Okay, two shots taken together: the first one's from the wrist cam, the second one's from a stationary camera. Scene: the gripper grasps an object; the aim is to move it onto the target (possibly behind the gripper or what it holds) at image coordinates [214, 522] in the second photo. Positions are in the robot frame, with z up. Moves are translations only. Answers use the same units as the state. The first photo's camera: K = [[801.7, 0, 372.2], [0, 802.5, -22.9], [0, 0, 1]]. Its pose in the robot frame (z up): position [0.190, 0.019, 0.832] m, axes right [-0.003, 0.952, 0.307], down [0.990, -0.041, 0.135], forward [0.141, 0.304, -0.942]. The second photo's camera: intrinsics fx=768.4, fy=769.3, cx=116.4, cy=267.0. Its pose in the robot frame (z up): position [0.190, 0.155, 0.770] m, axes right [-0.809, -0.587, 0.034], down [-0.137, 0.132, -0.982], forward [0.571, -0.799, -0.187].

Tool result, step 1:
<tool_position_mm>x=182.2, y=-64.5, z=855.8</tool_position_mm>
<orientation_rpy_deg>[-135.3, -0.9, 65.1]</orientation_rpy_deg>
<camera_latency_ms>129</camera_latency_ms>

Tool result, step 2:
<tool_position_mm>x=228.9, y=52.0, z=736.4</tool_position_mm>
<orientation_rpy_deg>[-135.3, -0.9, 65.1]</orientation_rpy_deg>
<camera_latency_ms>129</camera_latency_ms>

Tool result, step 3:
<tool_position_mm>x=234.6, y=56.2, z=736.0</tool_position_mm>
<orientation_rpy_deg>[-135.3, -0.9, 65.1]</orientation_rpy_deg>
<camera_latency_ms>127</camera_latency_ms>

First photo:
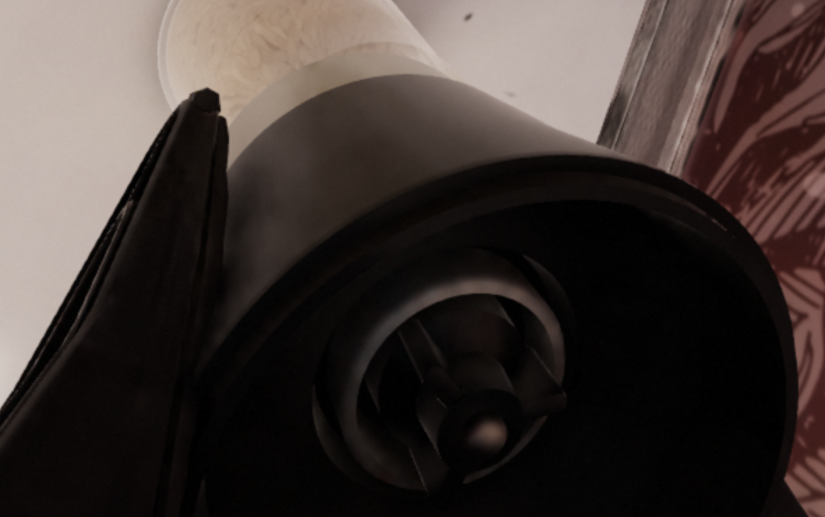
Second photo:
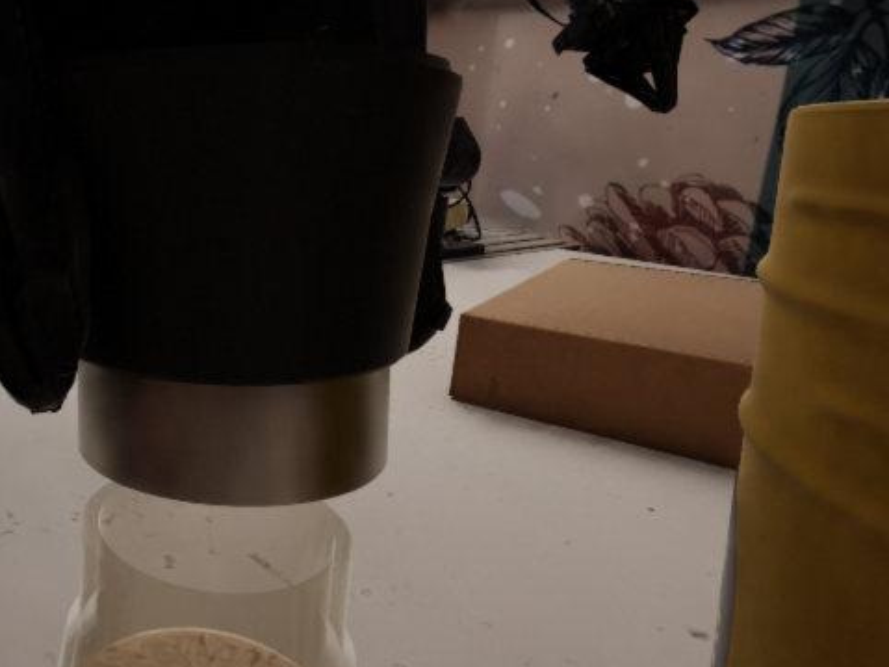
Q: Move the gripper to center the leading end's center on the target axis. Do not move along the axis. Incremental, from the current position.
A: x=-1.8, y=6.6, z=0.0
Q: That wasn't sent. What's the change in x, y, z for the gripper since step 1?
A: x=52.4, y=120.7, z=-119.8
